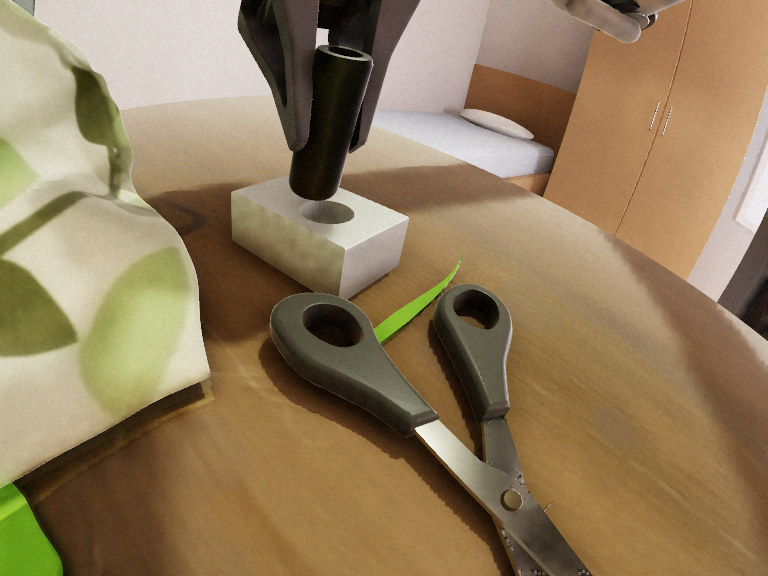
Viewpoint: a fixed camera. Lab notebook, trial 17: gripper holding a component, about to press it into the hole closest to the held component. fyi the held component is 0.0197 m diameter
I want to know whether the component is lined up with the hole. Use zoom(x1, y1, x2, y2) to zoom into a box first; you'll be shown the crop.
zoom(140, 0, 450, 310)
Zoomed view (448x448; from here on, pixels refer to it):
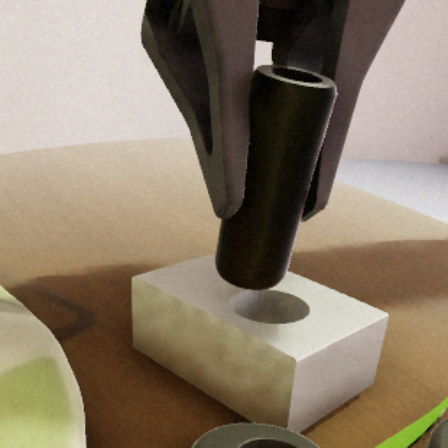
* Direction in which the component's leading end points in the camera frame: [-0.28, 0.65, 0.70]
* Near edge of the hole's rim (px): (268, 323)

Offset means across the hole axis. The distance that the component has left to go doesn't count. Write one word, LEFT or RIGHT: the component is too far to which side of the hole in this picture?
LEFT

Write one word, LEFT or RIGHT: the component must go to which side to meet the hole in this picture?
RIGHT

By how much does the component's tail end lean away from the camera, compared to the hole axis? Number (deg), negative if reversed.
-12

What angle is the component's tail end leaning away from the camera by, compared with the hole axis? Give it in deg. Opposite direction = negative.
-12

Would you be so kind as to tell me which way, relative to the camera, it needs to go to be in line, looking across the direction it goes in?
Toward the camera

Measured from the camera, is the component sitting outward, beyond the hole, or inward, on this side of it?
Outward
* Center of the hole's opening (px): (269, 305)

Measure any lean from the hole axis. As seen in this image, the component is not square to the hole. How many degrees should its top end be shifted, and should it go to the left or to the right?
5 degrees, to the left
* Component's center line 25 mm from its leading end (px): (267, 187)
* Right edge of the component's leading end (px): (284, 276)
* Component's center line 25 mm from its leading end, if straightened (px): (260, 180)
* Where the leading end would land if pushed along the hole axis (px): (247, 292)
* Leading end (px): (249, 270)
